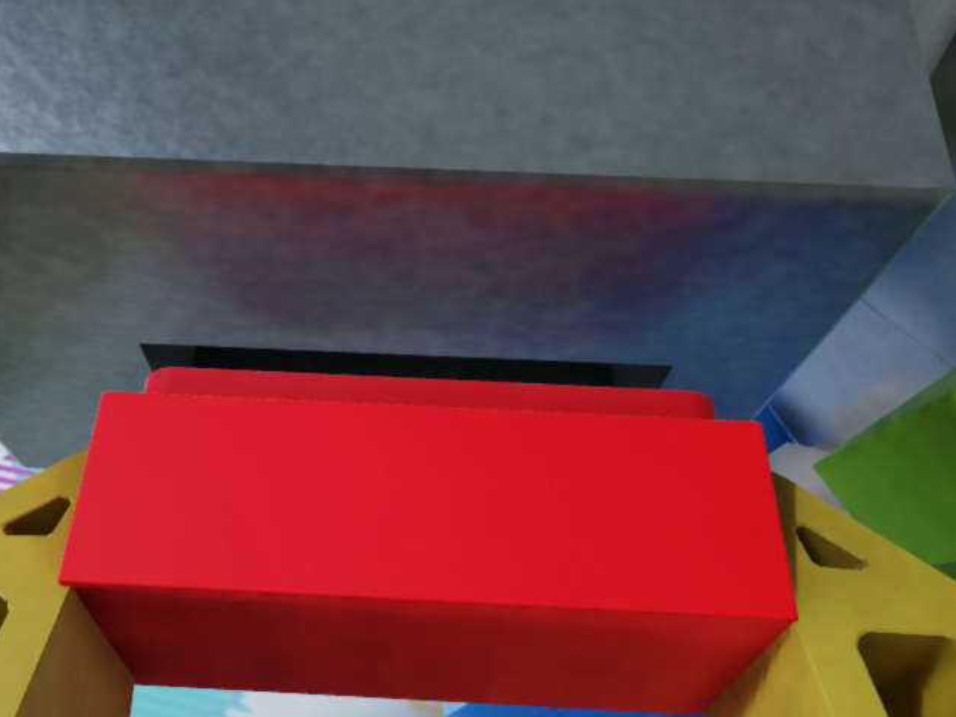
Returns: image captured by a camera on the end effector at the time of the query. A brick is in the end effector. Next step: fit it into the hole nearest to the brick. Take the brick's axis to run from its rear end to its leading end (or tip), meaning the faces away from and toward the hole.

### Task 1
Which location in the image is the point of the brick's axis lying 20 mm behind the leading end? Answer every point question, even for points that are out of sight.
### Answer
[419, 616]

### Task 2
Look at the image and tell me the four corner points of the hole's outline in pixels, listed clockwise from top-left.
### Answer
[138, 343], [673, 365], [617, 456], [183, 437]

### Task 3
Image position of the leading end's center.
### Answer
[423, 439]

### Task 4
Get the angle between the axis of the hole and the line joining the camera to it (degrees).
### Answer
68°

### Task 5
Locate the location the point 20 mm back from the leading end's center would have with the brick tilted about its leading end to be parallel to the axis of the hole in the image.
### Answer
[418, 623]

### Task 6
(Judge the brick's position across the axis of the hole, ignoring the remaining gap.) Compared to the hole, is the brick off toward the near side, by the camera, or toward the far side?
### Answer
Toward the near side, 20 mm.

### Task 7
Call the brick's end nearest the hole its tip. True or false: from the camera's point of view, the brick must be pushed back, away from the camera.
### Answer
True

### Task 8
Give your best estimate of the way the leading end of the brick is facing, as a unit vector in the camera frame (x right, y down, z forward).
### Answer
[0.05, -0.81, 0.58]

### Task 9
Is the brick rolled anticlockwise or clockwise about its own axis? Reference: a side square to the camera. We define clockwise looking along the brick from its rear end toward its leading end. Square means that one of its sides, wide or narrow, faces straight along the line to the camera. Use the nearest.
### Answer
Clockwise

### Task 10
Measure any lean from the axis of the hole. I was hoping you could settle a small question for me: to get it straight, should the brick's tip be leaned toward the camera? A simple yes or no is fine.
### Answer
Yes

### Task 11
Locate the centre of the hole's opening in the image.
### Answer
[401, 405]

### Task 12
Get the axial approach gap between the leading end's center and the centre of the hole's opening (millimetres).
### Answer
12 mm

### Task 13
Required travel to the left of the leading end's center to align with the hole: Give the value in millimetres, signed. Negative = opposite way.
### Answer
3

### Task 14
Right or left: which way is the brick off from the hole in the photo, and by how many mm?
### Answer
Right, 3 mm

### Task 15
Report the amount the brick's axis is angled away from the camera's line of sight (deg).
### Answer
62°

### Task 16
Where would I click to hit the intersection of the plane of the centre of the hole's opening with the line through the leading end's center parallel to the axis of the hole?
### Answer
[426, 342]

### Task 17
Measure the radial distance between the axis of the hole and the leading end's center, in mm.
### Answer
20 mm
